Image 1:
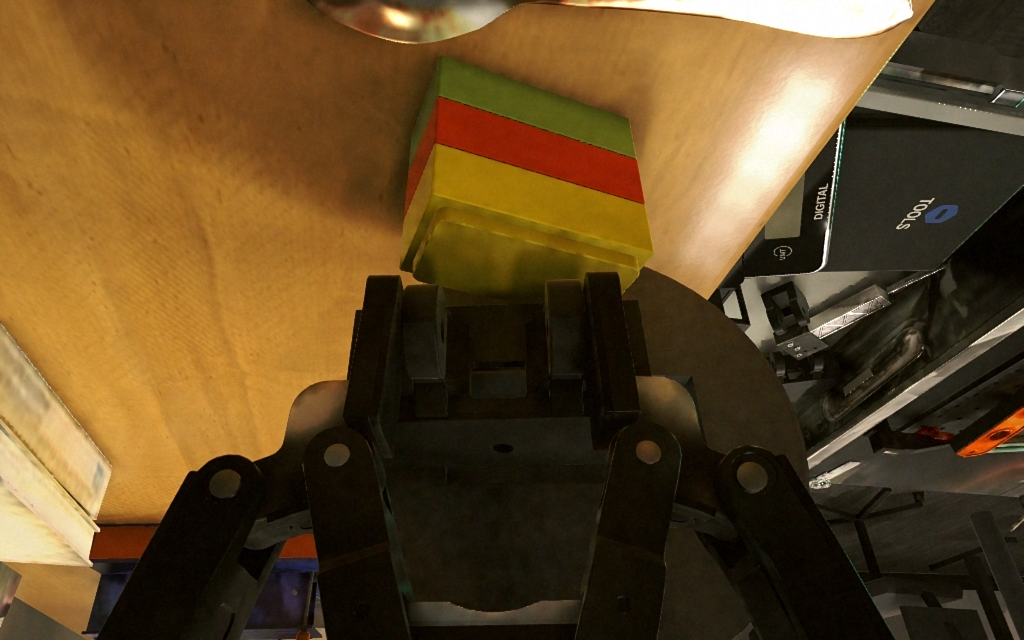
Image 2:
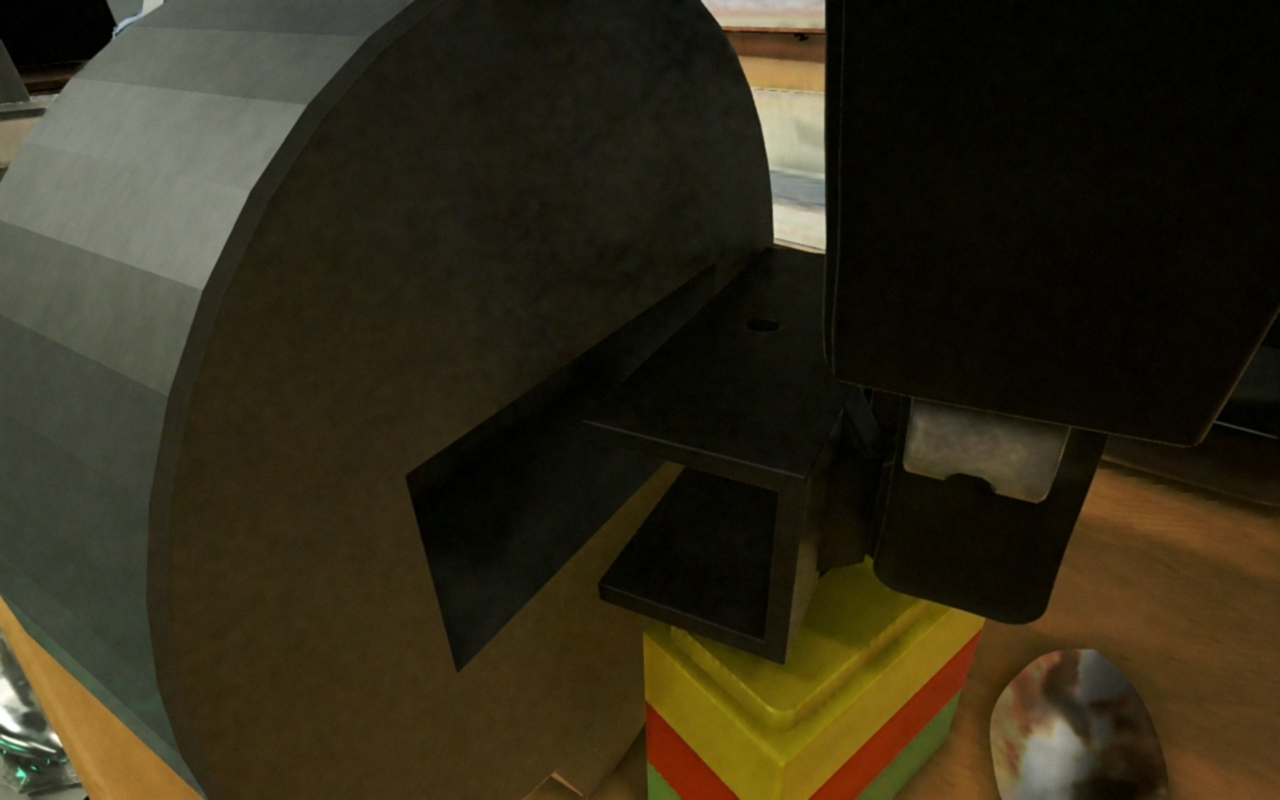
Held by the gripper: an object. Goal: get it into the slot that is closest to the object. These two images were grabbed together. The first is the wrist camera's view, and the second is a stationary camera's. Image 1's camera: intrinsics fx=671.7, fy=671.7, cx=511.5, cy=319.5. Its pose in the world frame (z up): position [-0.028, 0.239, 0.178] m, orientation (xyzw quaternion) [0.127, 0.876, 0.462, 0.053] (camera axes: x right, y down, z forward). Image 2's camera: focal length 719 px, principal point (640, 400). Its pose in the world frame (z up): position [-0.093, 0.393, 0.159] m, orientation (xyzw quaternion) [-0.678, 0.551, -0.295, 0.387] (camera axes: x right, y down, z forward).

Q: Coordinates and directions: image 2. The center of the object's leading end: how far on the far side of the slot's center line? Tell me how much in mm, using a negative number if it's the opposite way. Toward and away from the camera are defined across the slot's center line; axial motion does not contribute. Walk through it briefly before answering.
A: Image 2: leading end at (690, 394), slot at (605, 435)
Image 1: leading end at (502, 412), slot at (576, 426)
Let g be the gap along the axis, d the offset away from image 2's camera, and s the offset downward in image 2
s ≈ -11.6 mm
In image 2 it looks 12.5 mm out along the axis: 0.87 g + 0.49 d + 0.03 s = 12.5
In image 1 it looks -21.7 mm across the axis (right is positive): -0.96 d + 0.27 s = -21.7
Solving: g = 3.9 mm, d = 19.3 mm
Final answer: 19.3

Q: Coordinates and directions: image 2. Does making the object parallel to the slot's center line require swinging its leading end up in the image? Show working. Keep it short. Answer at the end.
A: Leading end at (690, 394)
30 mm back along its center line: (851, 431)
If it were straight, that would be at (846, 440)
The difference has a component of 11.0 px up in the image
At about 5.88 px/mm, that's 11.0 / 5.88 = 1.9 mm
Its back end leans asin(1.9 / 30) = 4° that way, so its leading end points down in the image
Final answer: yes

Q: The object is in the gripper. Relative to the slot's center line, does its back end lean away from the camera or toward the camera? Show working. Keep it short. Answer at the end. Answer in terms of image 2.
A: If it were straight, the object would be seen about 66° from end-on
It's seen about 71° from end-on
Its back end leans 71 - 66 = 5° away from the camera, so its leading end points toward the camera
Final answer: away

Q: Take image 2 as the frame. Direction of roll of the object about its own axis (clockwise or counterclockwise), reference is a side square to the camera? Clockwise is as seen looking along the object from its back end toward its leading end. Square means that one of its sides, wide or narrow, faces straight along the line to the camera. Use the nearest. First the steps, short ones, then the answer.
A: Across its leading end, its midline runs from (689, 468) to (691, 310)
Square to the camera, that would run from (669, 483) to (711, 304)
So it's rolled about 34° counterclockwise
Final answer: counterclockwise

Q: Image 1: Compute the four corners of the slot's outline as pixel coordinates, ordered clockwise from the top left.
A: (447, 373), (692, 375), (715, 483), (444, 484)

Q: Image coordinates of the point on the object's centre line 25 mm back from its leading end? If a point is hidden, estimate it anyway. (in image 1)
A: (498, 369)

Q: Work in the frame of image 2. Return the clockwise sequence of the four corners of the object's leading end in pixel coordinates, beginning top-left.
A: (579, 419), (761, 241), (752, 380), (595, 600)

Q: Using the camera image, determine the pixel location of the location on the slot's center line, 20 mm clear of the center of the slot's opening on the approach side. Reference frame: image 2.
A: (712, 473)

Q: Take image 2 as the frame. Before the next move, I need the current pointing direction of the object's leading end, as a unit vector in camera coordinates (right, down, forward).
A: [-0.89, -0.22, 0.39]

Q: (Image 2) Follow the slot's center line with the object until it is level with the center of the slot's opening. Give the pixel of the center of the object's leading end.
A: (673, 389)

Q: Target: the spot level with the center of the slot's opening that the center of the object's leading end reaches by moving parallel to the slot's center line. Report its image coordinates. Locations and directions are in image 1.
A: (501, 418)
